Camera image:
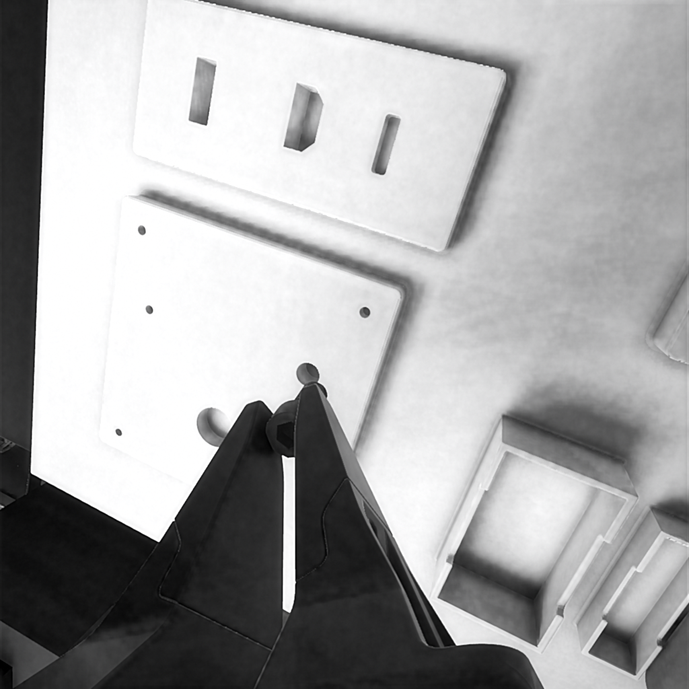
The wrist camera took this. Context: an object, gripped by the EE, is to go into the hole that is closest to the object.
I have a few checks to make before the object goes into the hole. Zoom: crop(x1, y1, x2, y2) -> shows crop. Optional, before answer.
crop(230, 300, 440, 510)
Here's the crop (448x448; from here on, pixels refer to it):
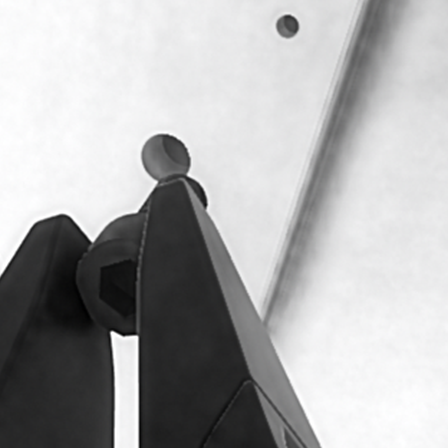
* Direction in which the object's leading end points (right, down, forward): [0.15, -0.26, 0.95]
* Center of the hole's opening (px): [165, 159]
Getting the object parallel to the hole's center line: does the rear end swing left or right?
Left
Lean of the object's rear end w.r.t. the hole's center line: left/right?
Right
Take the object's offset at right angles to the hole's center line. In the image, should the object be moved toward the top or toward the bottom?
Bottom
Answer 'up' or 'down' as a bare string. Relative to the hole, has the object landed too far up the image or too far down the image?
up
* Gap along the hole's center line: 22.4 mm
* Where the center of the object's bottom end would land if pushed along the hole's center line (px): [231, 150]
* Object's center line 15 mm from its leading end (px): [154, 242]
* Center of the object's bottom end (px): [180, 199]
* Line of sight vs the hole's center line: 30°
